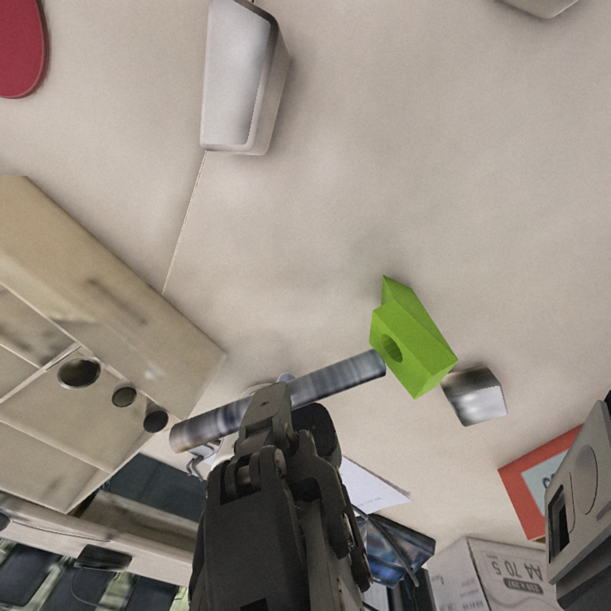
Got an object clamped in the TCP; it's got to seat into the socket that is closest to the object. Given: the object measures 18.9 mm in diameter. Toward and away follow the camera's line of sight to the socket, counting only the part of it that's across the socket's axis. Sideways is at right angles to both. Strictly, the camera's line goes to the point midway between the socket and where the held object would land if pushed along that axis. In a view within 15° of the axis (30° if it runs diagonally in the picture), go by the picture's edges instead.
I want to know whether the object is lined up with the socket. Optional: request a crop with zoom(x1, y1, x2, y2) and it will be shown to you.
zoom(270, 300, 410, 440)
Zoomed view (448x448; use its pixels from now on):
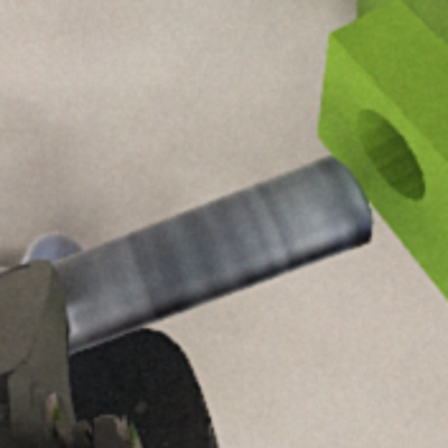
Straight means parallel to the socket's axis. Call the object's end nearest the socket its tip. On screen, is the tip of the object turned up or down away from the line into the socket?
down
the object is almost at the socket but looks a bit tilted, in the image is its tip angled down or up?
its tip is angled down.
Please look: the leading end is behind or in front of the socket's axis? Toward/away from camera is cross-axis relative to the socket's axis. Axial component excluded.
Behind
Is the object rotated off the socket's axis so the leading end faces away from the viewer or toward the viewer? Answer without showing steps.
Toward
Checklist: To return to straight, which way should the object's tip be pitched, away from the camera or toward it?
The tip should be pitched 4° away from the camera.
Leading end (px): (356, 194)
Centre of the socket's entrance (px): (389, 154)
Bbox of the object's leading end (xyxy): [335, 155, 378, 236]
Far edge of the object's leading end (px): (347, 200)
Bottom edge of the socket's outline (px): (419, 200)
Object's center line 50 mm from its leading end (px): (132, 280)
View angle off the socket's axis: 67 degrees
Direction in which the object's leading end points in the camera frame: [0.94, -0.34, 0.04]
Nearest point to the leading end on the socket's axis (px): (365, 167)
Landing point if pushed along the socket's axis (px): (378, 182)
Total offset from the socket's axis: 13.6 mm
